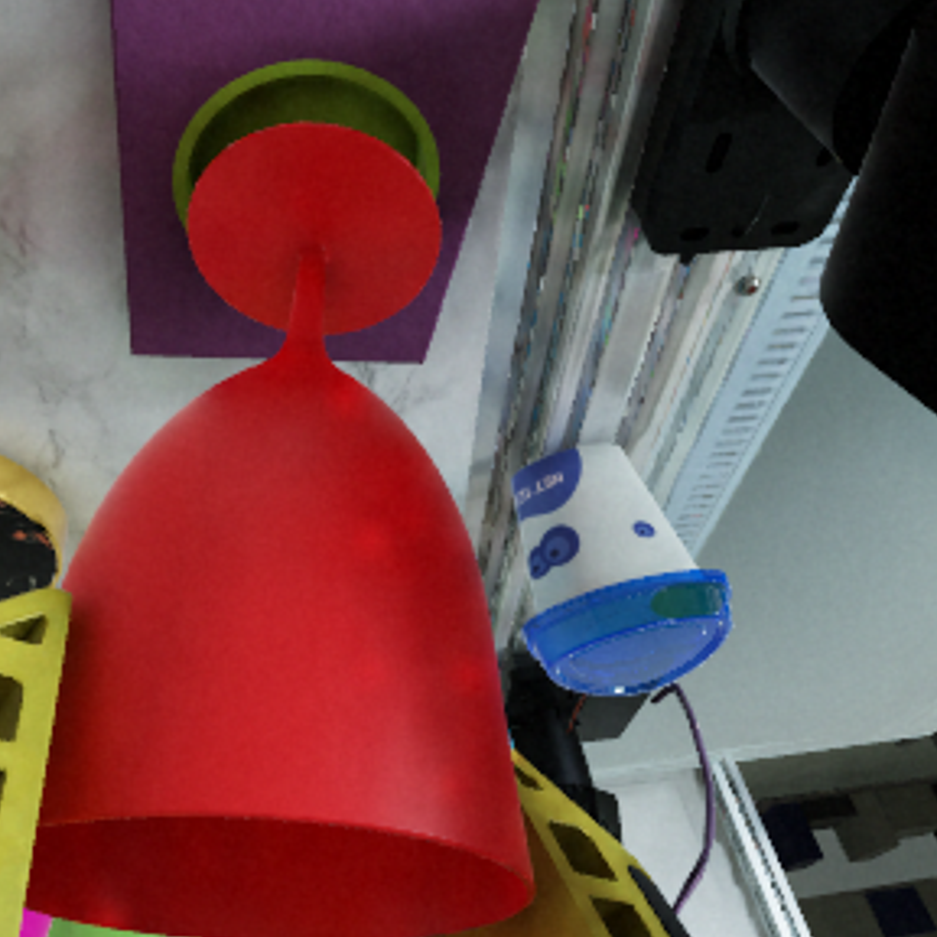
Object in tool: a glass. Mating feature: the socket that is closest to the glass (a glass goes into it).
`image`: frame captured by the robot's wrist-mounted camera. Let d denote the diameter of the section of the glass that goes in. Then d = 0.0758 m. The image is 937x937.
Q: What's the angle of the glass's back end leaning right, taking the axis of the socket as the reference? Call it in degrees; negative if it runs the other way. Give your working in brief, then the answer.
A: Leading end at (314, 238)
50 mm back along its center line: (302, 353)
If it were straight, that would be at (331, 354)
The difference has a component of 27.6 px left
At about 3.9 px/mm, that's 27.6 / 3.9 = 7.1 mm
Its back end leans asin(7.1 / 50) = 8° that way, so its leading end points right
Answer: -8
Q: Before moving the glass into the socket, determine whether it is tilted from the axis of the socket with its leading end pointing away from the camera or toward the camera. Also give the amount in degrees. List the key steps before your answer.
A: Leading end at (314, 238)
50 mm back along its center line: (302, 353)
If it were straight, that would be at (331, 354)
The difference has a component of 3.5 px toward the camera
At about 2.77 px/mm, that's 3.5 / 2.77 = 1.3 mm
Its back end leans asin(1.3 / 50) = 1° that way, so its leading end points away from the camera
Answer: Away, 1°
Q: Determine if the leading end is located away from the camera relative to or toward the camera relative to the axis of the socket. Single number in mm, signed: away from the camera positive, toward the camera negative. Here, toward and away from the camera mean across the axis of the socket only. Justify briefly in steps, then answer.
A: Leading end at (314, 238), socket at (308, 190)
Gap along the axis ≈ 27.3 mm
Pushed straight in, it lands at (307, 188)
Its miss has a component of 2.3 px toward the camera
Scale that way ≈ 2.64 px/mm
Offset = 2.3 / 2.64 = 0.9 mm
Answer: -0.9
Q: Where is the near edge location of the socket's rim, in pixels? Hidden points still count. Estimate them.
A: (292, 75)
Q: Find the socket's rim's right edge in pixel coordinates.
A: (426, 174)
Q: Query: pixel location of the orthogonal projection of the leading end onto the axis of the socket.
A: (315, 240)
